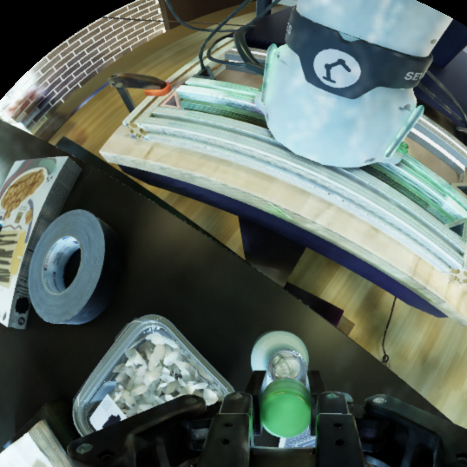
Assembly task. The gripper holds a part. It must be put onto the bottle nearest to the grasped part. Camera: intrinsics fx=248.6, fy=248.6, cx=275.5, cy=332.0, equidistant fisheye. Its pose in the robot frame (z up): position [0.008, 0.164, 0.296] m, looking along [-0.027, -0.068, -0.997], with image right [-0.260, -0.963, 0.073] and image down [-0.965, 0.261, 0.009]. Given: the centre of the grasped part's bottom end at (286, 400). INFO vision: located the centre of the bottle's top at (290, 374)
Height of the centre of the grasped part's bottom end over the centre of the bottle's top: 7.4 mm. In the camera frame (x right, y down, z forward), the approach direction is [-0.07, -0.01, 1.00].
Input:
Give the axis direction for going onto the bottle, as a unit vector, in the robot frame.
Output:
[0.00, 0.00, -1.00]
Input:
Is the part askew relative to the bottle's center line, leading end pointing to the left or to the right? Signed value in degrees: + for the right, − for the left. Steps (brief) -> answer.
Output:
Leading end at (286, 400)
20 mm back along its center line: (285, 415)
If it were straight, that would be at (291, 412)
The difference has a component of 5.4 px to the left
At about 2.21 px/mm, that's 5.4 / 2.21 = 2.4 mm
Its tail end leans asin(2.4 / 20) = 7° that way, so its leading end points to the right
Answer: 7
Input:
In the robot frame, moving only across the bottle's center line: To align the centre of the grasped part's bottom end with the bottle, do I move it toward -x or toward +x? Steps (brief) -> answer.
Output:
Move to the right ≈ 3.4 mm, along [-0.26, -0.97, 0.00]
Move toward the bottom of the picture ≈ -12.4 mm, along [-0.97, 0.26, 0.00]
x: 3.4 × -0.26 + -12.4 × -0.97 = 11.1 mm
Answer: +x
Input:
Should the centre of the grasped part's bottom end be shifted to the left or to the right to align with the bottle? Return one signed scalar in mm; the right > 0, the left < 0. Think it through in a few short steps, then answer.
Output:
Leading end at (286, 400), bottle at (290, 374)
Gap along the axis ≈ 7.4 mm
Pushed straight on, it lands at (284, 396)
Its miss has a component of 6.1 px to the left
Scale that way ≈ 1.8 px/mm
Offset = 6.1 / 1.8 = 3.4 mm
Answer: 3.4
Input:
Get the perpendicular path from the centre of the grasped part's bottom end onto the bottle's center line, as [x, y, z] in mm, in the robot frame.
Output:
[11.1, -6.5, 0.0]
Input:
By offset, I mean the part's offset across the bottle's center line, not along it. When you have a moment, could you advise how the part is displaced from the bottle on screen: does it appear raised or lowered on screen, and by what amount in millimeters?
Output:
Lowered, 12.4 mm
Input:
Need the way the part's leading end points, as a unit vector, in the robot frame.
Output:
[0.04, -0.14, -0.99]
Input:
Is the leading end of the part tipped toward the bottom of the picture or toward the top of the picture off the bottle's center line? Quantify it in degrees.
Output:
up, 4°
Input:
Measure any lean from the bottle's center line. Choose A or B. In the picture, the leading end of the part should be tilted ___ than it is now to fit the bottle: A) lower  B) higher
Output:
A
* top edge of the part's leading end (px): (286, 377)
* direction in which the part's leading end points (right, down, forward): [0.05, -0.08, 1.00]
